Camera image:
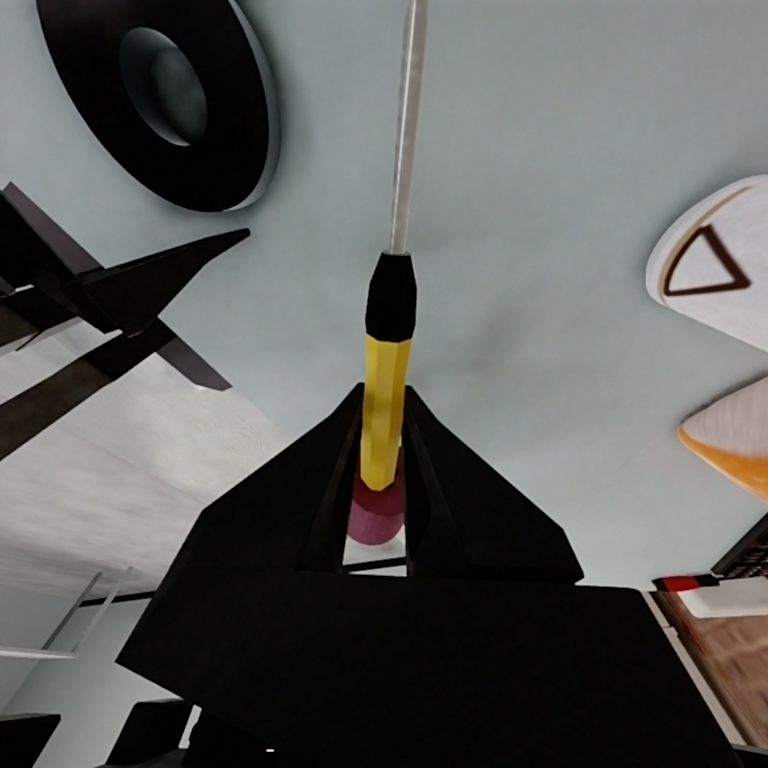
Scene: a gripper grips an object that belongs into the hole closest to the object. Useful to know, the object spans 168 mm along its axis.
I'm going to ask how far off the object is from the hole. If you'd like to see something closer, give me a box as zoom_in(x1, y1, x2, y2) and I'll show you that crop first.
zoom_in(300, 390, 430, 520)
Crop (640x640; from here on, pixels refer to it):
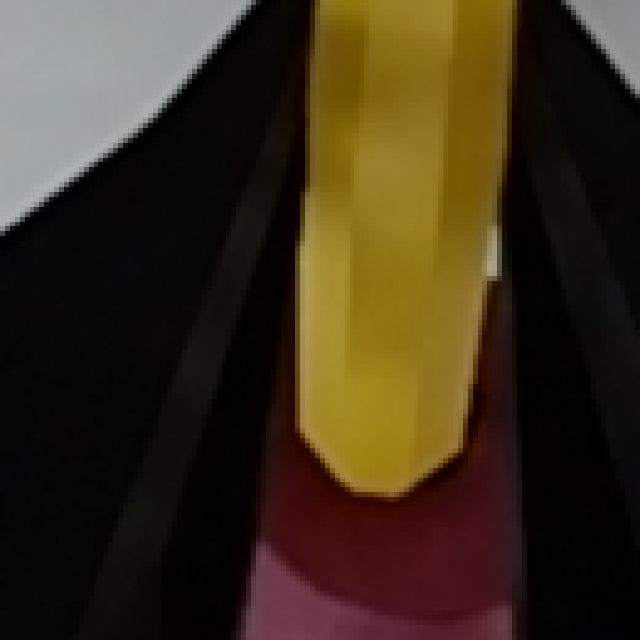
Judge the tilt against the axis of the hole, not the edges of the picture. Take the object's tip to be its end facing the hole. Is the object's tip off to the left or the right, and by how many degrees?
The right, 8°
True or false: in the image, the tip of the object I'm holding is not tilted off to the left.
True
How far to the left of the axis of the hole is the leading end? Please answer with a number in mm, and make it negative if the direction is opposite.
2.0
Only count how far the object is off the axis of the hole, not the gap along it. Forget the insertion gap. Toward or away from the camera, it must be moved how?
Away from the camera
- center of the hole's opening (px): (412, 409)
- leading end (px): (380, 448)
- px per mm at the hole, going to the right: 8.1
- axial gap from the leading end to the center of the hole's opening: 1.8 mm
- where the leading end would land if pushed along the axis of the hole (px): (377, 456)
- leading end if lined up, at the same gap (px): (415, 401)
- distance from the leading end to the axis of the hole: 7.9 mm
